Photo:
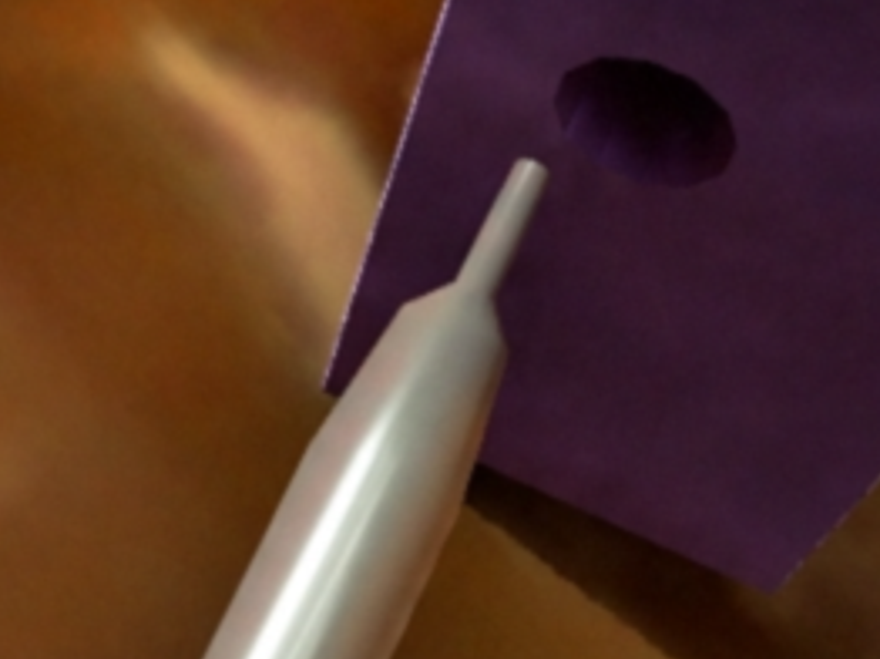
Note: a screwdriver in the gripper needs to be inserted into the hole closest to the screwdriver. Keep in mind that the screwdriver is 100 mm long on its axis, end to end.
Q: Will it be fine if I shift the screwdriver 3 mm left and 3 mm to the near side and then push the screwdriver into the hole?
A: Not yet. That move goes the wrong way. Swing the screwdriver's tail end 9.7 degrees to the near side, pivoting on its leading end. Move the screwdriver 3 mm right and 3 mm to the near side. Then push it straight in.
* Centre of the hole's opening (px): [643, 124]
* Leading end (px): [533, 170]
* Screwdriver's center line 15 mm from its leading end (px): [381, 486]
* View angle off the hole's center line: 52.5 degrees
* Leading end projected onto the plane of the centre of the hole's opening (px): [552, 129]
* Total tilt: 9.7 degrees
